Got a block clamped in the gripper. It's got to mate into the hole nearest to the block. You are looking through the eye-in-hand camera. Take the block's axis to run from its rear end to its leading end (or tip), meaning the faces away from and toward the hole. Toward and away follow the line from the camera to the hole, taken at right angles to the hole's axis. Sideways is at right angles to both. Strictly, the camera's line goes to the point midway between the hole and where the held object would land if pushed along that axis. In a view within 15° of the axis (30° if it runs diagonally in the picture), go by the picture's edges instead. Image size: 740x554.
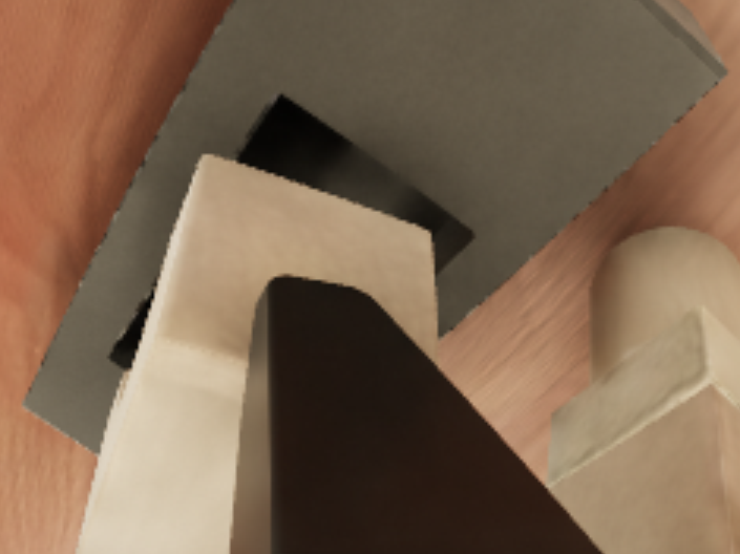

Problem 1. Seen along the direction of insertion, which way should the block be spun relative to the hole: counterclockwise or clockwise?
It should be spun clockwise.

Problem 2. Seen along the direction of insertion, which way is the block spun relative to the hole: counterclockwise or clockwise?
It's spun counterclockwise.

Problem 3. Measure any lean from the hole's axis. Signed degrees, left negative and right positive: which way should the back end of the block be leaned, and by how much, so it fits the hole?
-15°

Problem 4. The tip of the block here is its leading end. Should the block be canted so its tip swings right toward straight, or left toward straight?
Right

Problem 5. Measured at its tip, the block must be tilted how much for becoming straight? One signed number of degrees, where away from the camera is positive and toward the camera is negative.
+4°
